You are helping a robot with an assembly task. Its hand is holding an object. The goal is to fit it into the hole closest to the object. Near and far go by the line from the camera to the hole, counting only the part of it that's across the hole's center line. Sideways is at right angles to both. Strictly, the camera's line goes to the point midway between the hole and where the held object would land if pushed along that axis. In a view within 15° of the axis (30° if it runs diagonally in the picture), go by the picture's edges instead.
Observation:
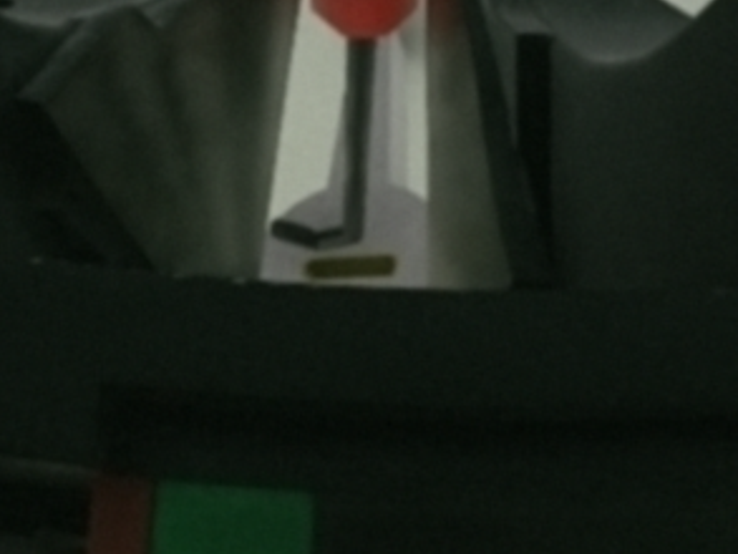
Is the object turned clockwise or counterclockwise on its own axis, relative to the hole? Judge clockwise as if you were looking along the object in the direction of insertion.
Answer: Counterclockwise
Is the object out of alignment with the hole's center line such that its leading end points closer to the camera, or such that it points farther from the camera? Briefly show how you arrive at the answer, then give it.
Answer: Leading end at (318, 244)
50 mm back along its center line: (315, 162)
If it were straight, that would be at (246, 117)
The difference has a component of 62.2 px closer to the camera
At about 3.97 px/mm, that's 62.2 / 3.97 = 15.7 mm
Its back end leans asin(15.7 / 50) = 18° that way, so its leading end points farther from the camera
Final answer: Farther
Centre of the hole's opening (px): (349, 267)
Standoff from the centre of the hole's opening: 15.3 mm
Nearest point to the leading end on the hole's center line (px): (331, 235)
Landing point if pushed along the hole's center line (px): (337, 275)
